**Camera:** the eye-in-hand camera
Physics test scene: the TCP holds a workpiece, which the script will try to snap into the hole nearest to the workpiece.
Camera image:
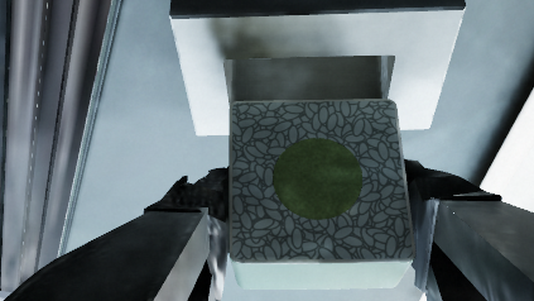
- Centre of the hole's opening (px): (308, 90)
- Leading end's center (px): (311, 121)
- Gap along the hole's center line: 7.6 mm
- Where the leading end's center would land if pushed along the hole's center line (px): (309, 95)

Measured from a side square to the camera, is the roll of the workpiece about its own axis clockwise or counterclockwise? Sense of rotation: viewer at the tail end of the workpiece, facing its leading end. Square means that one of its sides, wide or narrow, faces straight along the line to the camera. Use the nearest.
Clockwise

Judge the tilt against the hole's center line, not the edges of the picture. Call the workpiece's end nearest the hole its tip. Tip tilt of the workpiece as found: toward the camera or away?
As found, the tip is tilted 9° toward the camera.

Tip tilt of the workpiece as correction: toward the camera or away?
As correction, the tip should be tilted 9° away from the camera.

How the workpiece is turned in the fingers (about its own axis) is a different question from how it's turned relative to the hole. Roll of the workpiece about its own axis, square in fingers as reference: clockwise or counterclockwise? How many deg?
0°

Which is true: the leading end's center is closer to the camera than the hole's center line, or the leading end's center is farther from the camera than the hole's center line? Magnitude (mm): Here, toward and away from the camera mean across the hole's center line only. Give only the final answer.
1.7 mm farther

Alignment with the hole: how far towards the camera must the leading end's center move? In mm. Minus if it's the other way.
+1.7
